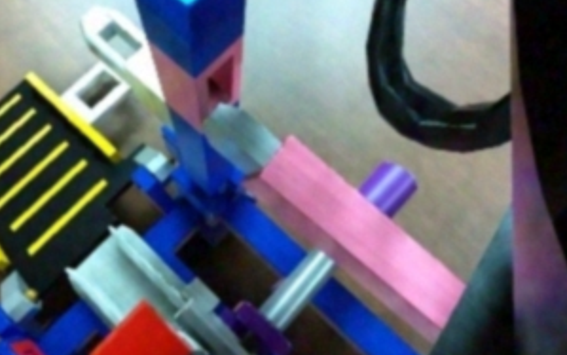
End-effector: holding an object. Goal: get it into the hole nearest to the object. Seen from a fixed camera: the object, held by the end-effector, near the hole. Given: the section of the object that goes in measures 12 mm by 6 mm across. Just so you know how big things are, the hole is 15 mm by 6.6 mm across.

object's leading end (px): [209, 114]
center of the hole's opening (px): [220, 89]
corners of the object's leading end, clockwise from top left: [222, 98], [211, 112], [197, 129], [207, 117]
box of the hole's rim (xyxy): [207, 54, 233, 119]
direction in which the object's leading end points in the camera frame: [-0.77, -0.63, -0.09]
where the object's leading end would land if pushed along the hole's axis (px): [201, 107]
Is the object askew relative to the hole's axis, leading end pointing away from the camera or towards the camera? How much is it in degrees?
18° towards
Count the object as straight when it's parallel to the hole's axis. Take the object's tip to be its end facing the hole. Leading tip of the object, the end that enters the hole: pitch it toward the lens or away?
Away
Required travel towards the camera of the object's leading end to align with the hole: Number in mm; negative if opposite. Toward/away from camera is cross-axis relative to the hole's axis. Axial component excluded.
-2.0
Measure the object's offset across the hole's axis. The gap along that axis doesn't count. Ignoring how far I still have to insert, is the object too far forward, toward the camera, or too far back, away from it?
It's too far forward.
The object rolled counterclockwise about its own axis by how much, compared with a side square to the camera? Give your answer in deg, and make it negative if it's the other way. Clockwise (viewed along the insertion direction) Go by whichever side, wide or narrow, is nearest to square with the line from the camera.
-17
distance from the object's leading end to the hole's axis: 5.3 mm
